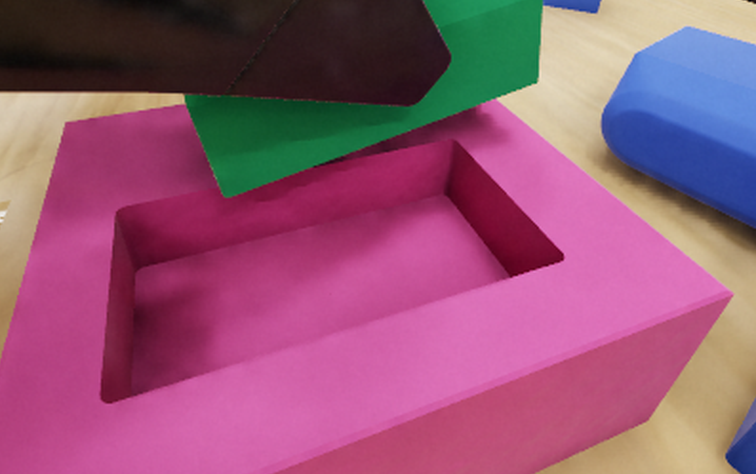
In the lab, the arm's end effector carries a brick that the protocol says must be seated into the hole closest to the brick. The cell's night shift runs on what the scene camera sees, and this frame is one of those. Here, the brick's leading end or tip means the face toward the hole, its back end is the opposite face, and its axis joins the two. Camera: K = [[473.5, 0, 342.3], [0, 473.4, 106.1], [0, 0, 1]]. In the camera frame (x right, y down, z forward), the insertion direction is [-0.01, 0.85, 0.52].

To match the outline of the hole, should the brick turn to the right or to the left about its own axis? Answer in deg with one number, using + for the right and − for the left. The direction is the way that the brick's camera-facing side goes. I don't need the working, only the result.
-1
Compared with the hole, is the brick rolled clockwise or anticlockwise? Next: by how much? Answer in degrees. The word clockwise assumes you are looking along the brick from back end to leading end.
Anticlockwise, 1°
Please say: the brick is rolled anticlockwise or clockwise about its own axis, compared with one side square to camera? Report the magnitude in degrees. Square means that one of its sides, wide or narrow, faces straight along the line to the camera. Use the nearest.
Anticlockwise, 18°
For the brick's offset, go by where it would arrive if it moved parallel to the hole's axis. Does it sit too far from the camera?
Yes.
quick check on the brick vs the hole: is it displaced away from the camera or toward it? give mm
away from the camera, 30.7 mm
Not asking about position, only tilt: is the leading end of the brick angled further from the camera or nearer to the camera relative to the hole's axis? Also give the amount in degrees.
Further, 1°
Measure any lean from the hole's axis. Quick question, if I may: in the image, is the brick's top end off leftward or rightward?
It is off 10° leftward.
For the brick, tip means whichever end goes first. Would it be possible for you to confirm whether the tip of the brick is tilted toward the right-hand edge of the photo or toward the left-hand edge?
It is tilted toward the right-hand edge.
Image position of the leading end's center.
(362, 98)
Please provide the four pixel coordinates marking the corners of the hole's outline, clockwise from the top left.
(115, 208), (454, 138), (569, 259), (98, 407)
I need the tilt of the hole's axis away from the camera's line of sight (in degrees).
44°
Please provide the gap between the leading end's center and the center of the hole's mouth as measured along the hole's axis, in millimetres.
7.4 mm
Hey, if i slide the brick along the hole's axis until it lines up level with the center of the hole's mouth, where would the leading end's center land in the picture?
(361, 128)
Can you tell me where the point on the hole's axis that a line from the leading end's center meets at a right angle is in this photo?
(329, 198)
